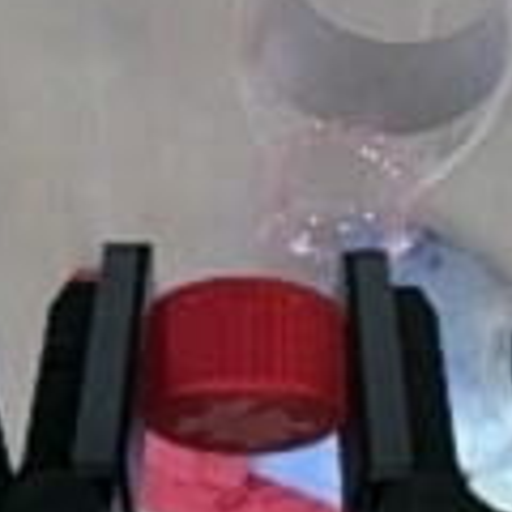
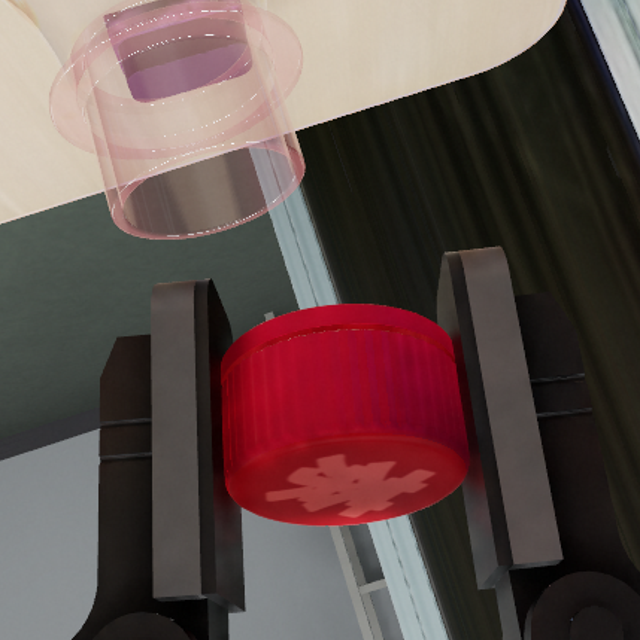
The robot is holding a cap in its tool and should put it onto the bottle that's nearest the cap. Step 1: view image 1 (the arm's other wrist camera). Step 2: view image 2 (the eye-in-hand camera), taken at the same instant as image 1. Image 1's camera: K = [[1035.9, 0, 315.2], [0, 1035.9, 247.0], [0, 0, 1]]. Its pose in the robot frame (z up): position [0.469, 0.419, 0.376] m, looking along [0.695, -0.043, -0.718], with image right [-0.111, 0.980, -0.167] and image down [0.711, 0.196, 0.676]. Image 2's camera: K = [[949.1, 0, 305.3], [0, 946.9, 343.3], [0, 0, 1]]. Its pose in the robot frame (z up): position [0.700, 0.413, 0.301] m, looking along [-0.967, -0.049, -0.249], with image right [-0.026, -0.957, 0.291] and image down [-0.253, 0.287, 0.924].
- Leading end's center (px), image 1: (245, 321)
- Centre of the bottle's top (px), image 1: (326, 255)
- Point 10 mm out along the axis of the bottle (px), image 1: (316, 297)
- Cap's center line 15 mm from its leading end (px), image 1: (243, 418)
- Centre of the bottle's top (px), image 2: (210, 195)
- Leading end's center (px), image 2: (337, 366)
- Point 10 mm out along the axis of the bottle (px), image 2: (232, 268)
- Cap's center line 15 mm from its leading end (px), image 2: (348, 477)
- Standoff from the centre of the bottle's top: 24.0 mm
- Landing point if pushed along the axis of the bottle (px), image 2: (282, 197)
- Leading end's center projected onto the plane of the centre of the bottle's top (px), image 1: (277, 215)
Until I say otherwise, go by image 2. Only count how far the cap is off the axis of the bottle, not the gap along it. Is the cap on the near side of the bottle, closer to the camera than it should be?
No
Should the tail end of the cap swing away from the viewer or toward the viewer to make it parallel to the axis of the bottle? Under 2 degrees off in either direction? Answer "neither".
Away
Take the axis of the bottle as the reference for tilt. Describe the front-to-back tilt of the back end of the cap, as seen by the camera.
Leaning toward the camera
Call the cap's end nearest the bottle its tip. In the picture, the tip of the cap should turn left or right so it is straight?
left
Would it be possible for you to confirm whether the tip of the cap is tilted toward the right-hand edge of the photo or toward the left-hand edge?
It is tilted toward the right-hand edge.
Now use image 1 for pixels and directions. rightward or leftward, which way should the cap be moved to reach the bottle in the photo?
rightward
